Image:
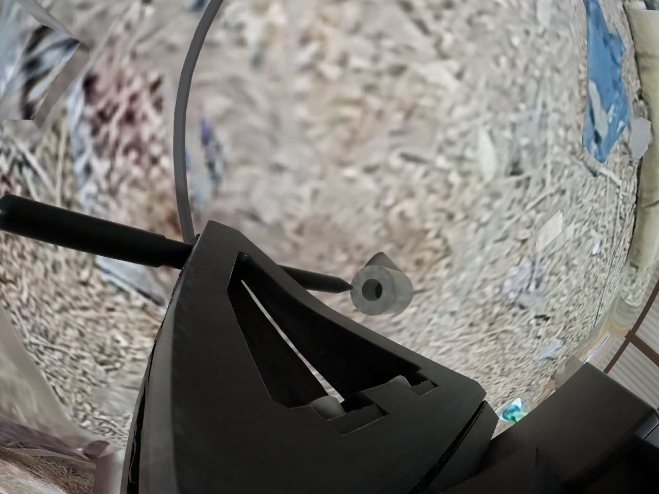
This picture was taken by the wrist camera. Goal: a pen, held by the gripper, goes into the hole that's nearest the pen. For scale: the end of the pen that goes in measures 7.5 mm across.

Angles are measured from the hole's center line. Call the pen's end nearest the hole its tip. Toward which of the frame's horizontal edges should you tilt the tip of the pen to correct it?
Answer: Toward the top edge
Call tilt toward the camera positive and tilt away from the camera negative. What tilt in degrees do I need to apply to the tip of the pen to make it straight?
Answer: -5°
